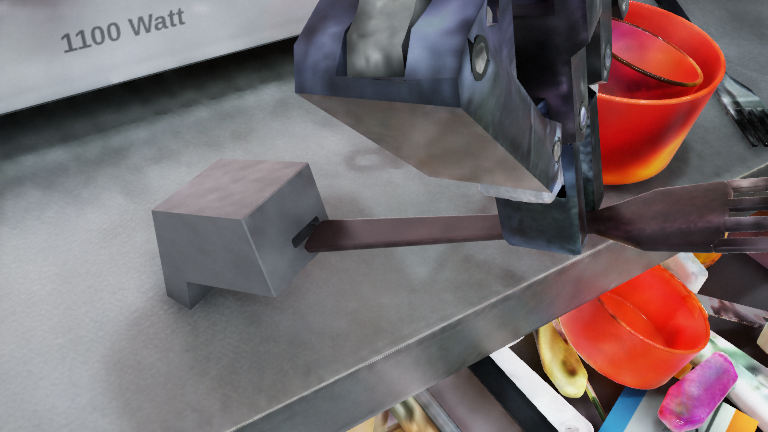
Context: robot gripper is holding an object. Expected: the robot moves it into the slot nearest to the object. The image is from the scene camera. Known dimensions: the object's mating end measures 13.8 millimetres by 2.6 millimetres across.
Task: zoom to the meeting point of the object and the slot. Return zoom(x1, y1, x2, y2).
zoom(280, 150, 470, 340)
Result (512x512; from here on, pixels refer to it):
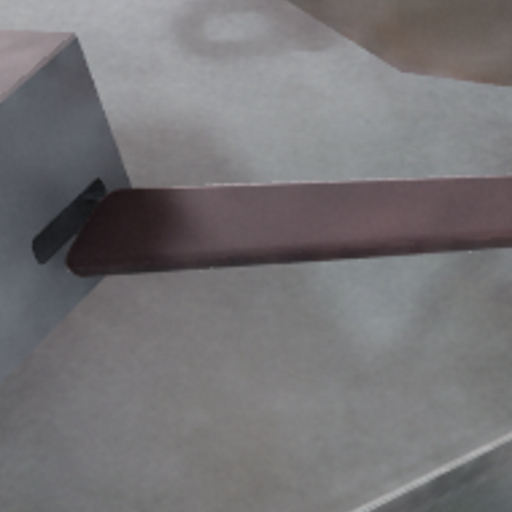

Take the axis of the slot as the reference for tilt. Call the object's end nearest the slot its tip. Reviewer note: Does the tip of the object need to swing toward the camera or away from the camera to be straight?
The tip needs to swing 2.6° toward the camera.

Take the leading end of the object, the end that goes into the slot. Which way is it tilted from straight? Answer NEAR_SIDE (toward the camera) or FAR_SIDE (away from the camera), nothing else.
FAR_SIDE

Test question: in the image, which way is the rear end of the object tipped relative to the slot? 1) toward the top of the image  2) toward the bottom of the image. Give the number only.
1

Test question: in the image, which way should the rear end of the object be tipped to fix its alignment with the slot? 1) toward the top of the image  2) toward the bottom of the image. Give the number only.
2

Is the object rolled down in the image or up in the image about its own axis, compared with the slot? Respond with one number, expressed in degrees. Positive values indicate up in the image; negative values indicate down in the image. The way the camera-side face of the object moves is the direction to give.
-12.0

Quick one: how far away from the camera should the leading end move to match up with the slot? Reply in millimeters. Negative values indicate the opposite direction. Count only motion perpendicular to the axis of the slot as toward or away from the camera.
+1.4

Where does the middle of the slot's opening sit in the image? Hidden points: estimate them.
(70, 220)

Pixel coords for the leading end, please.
(84, 233)

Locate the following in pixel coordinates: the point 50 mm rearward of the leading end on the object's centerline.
(425, 215)

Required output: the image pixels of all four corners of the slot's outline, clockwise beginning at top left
(29, 242), (100, 174), (109, 200), (39, 268)

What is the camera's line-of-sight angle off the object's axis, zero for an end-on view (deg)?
47.5 deg

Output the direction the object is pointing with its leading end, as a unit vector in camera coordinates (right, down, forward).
[-0.80, 0.06, 0.60]

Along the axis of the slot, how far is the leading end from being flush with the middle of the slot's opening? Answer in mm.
3.7 mm

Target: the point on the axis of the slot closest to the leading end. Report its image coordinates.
(93, 223)

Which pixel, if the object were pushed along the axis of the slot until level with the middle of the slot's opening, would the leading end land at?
(62, 230)
